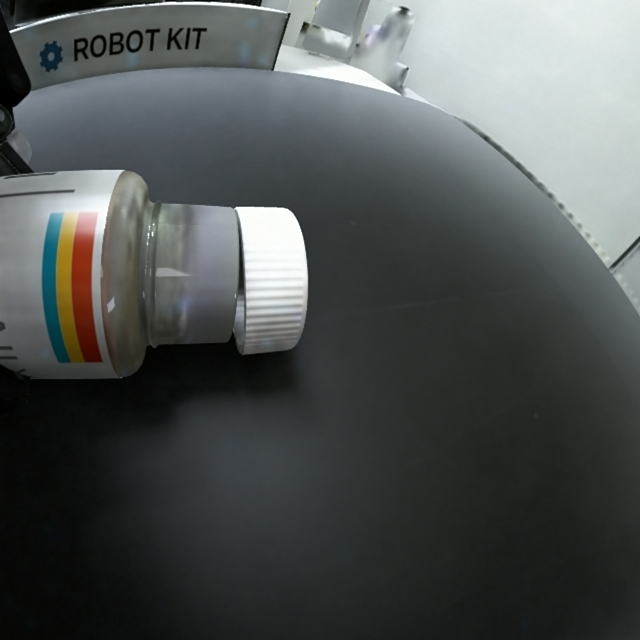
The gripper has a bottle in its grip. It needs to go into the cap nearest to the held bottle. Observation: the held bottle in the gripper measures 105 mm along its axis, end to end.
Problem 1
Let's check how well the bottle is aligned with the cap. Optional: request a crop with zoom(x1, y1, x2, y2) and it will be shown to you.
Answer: zoom(0, 50, 370, 420)
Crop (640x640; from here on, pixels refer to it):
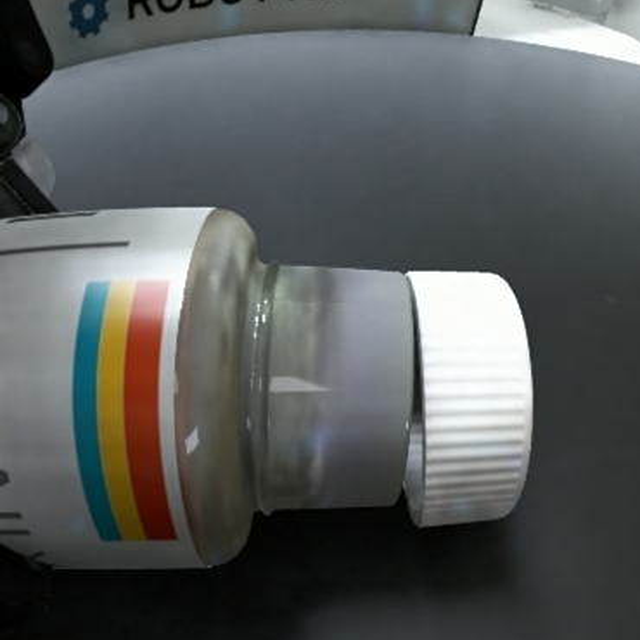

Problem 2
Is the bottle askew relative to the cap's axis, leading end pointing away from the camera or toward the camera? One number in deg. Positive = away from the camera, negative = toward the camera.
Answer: 5

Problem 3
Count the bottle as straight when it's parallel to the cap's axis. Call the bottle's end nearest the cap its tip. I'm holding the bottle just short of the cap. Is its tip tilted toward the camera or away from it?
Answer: Away from the camera.

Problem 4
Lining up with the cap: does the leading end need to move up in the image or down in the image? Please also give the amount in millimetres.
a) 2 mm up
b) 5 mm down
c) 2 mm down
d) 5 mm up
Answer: c

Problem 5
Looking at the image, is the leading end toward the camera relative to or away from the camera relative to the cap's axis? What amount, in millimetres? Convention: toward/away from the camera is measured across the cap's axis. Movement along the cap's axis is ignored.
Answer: Unclear from this view: somewhere between 8 mm toward and 3 mm away. A closer look or another angle would help.

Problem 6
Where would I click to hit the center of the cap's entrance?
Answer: (406, 400)

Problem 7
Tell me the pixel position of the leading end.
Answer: (388, 388)

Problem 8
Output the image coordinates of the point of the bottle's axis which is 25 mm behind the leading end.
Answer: (222, 387)

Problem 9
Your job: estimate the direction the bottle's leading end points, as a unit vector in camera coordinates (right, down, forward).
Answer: [0.89, -0.02, 0.45]

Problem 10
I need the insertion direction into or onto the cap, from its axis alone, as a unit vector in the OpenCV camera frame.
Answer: [0.93, -0.08, 0.37]

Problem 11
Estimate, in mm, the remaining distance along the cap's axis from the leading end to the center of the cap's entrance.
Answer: 3 mm

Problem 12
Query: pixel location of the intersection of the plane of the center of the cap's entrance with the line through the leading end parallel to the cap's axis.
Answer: (408, 387)

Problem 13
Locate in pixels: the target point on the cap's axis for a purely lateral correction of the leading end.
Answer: (387, 401)
